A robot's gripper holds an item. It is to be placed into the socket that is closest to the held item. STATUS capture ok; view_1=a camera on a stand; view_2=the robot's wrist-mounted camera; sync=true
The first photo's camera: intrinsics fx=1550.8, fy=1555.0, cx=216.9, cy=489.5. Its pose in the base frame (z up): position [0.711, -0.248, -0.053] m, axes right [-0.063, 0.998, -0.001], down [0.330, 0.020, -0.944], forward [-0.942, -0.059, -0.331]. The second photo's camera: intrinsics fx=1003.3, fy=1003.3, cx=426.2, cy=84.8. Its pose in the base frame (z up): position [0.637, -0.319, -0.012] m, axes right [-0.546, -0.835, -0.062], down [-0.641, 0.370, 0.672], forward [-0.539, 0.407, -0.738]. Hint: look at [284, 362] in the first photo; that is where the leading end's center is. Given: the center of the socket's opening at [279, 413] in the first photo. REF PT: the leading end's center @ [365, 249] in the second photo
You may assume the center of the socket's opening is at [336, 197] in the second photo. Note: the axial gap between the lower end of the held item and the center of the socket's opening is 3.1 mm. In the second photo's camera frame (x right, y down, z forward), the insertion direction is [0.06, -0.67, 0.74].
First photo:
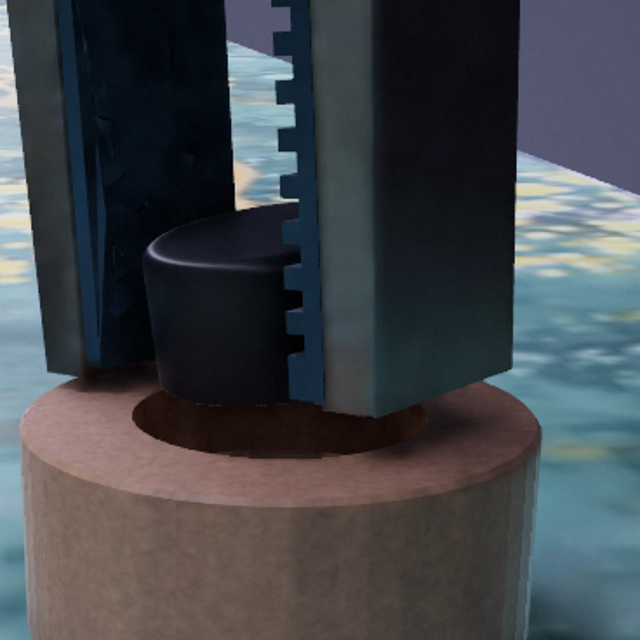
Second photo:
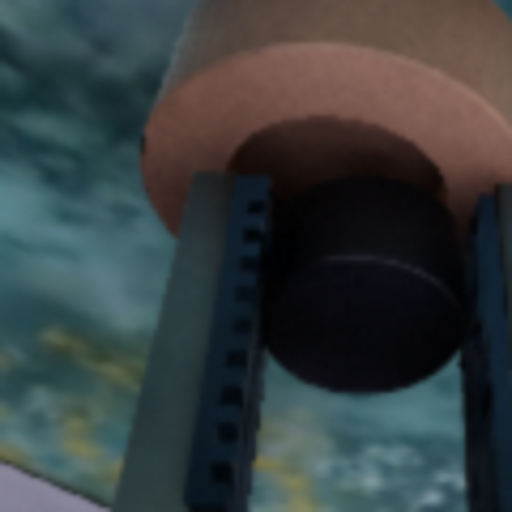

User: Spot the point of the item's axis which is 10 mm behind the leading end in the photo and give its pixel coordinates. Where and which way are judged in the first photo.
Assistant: [270, 268]
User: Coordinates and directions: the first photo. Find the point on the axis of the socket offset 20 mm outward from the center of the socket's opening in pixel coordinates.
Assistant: [281, 209]
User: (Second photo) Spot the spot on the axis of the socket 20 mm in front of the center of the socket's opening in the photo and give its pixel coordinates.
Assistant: [314, 329]
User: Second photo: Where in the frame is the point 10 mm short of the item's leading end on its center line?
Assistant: [364, 307]
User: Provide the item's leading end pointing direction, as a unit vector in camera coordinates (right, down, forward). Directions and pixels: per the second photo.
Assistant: [-0.03, -0.57, 0.82]
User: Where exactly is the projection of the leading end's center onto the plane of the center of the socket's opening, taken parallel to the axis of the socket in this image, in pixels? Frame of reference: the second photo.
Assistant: [368, 230]
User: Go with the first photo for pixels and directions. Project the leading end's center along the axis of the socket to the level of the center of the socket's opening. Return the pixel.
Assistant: [283, 392]
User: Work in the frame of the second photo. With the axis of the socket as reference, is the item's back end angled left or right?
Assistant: right
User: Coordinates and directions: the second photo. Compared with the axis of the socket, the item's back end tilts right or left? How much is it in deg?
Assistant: 4° right
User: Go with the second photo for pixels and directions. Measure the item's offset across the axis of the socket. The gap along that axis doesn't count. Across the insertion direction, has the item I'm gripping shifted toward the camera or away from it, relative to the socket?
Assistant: It has shifted away from the camera.
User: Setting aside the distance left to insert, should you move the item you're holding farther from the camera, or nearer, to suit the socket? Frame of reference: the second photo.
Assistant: Nearer
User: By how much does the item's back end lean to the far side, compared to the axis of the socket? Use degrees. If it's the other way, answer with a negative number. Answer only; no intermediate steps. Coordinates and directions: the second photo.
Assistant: -8
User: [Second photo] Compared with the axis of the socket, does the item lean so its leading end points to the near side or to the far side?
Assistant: far side
